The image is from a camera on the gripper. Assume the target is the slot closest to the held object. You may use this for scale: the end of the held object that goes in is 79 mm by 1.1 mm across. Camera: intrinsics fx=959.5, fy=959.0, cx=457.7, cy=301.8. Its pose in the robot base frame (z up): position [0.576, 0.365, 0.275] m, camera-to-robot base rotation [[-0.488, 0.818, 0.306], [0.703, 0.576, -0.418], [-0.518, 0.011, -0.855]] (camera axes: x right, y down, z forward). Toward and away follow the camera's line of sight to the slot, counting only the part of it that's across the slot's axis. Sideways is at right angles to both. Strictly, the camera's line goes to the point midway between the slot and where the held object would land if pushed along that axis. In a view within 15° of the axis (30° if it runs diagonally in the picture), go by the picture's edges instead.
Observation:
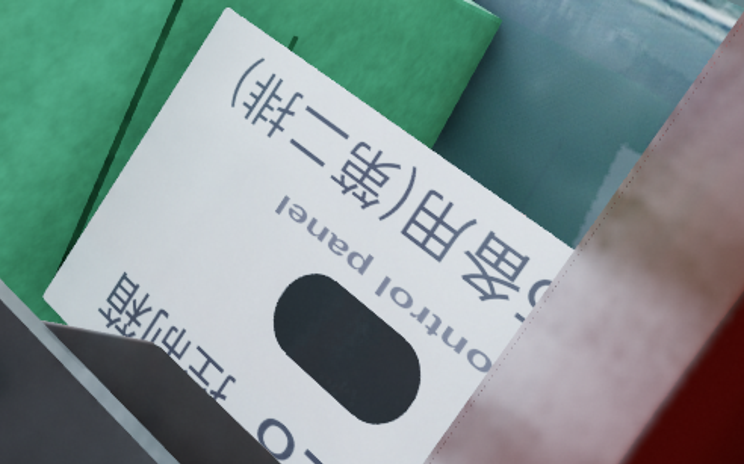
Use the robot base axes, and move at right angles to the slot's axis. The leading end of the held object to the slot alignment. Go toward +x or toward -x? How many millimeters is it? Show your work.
Move toward the bottom of the picture ≈ 2.8 mm, along [0.89, 0.00, 0.46]
Move away from the viewer ≈ 5.1 mm, along [0.46, 0.00, -0.89]
x: 2.8 × 0.89 + 5.1 × 0.46 = 4.8 mm
Final answer: +x, 4.8 mm

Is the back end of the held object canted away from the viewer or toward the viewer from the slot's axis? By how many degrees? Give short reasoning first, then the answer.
If it were straight, the held object would be seen about 46° from end-on
It's seen about 45° from end-on
Its back end leans 46 - 45 = 1° toward the viewer, so its leading end points away from the viewer
Final answer: Toward, 1°

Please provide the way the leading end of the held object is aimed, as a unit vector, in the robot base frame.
[0.02, -1.00, -0.01]

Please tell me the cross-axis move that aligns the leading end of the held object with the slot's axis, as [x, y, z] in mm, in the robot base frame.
[4.8, 0.0, -3.2]

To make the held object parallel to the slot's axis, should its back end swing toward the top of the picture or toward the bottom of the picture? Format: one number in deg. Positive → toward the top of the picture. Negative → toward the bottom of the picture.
-1

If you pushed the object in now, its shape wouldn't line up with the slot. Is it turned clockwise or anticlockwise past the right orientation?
It's turned clockwise past it.

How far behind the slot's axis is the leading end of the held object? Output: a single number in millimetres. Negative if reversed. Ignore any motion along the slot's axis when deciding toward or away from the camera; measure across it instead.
-5.1

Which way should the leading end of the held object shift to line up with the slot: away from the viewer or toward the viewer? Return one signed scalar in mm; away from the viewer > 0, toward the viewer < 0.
5.1
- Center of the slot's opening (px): [112, 152]
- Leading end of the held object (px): [133, 154]
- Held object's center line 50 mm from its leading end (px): [270, 275]
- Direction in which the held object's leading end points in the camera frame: [-0.71, -0.56, 0.43]
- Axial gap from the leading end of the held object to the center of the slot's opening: 10.0 mm
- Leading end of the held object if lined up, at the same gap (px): [136, 174]
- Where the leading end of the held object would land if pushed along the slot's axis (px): [109, 132]
